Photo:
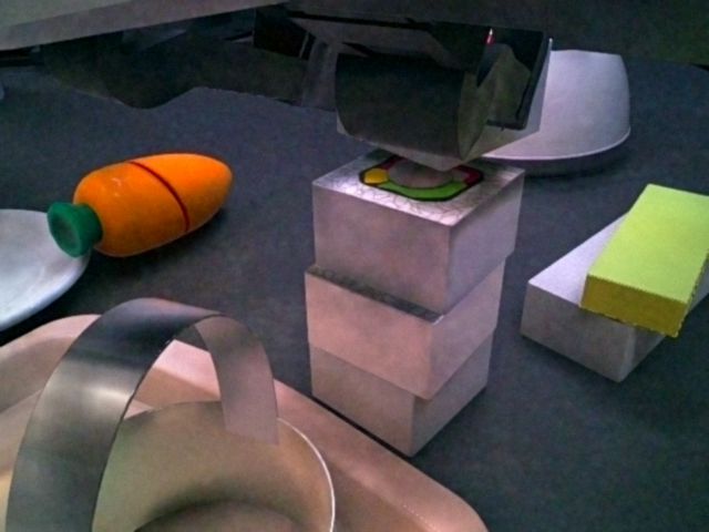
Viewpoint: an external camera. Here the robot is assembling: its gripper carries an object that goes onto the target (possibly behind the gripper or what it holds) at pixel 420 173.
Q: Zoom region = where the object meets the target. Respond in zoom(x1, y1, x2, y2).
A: zoom(200, 0, 640, 440)
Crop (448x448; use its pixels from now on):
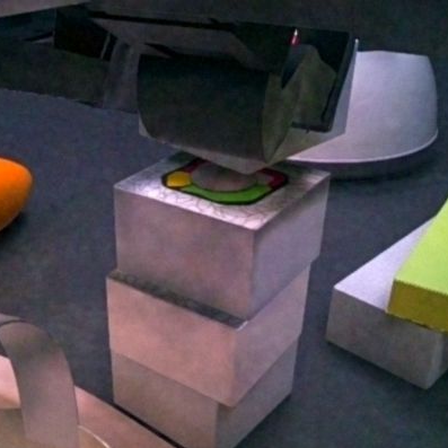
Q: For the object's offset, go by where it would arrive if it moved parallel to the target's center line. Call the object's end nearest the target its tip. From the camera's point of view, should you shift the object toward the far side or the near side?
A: The near side
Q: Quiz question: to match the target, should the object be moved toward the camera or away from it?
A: Toward it
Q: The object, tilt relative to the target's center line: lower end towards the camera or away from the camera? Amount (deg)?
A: 0.8° away
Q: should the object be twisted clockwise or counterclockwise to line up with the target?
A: counterclockwise
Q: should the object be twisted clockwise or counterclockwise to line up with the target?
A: counterclockwise
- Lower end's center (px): (241, 135)
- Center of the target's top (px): (223, 176)
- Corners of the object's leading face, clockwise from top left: (137, 136), (237, 103), (346, 135), (246, 178)
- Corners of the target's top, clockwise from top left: (110, 183), (199, 138), (333, 170), (256, 228)
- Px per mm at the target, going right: 4.3
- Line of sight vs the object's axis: 69.6°
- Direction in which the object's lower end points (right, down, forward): [0.02, 0.85, 0.53]
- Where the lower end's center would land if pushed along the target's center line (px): (240, 149)
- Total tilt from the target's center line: 0.9°
